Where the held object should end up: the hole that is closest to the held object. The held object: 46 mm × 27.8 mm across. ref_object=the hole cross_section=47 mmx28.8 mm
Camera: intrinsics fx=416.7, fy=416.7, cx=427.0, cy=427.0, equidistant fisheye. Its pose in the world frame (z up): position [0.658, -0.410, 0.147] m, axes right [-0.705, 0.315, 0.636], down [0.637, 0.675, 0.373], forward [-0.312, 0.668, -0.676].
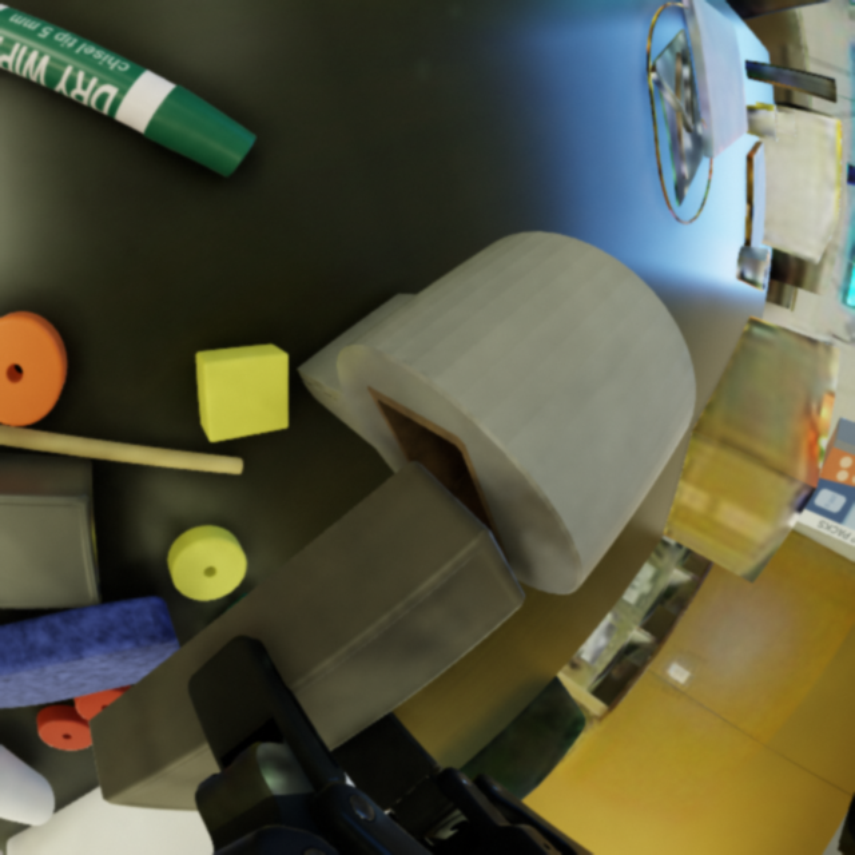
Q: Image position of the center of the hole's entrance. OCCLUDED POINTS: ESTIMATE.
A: (444, 484)

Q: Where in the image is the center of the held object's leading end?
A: (477, 536)

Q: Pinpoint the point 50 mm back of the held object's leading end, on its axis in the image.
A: (325, 659)

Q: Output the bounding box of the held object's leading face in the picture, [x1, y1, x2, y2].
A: [413, 454, 529, 600]

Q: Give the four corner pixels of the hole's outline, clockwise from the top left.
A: (375, 398), (459, 447), (503, 556), (435, 506)

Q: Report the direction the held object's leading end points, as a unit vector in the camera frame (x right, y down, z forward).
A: [0.76, -0.62, 0.18]

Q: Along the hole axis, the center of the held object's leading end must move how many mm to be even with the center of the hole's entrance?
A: 3.6 mm

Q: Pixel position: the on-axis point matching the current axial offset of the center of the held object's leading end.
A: (434, 493)

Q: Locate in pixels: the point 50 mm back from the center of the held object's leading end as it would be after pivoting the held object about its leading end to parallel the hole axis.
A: (331, 676)

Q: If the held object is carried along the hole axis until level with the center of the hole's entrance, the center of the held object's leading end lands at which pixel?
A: (487, 526)

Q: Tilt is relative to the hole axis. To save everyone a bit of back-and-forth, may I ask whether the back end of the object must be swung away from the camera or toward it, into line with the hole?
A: Toward

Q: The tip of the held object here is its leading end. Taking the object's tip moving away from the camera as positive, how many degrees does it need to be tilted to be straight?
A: 7°

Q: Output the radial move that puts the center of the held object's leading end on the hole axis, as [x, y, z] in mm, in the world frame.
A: [0.0, -8.6, -12.5]

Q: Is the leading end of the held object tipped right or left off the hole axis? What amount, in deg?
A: right, 4 deg

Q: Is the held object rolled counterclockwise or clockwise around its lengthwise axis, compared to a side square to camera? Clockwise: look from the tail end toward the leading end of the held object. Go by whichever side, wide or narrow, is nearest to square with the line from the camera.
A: counterclockwise

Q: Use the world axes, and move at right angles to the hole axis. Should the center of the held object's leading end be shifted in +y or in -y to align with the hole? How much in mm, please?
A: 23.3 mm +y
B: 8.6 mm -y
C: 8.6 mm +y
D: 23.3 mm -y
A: B

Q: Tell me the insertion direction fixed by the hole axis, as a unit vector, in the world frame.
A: [-1.00, 0.00, 0.00]

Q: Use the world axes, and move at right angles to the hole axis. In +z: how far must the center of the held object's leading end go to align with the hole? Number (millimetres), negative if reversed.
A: -12.5
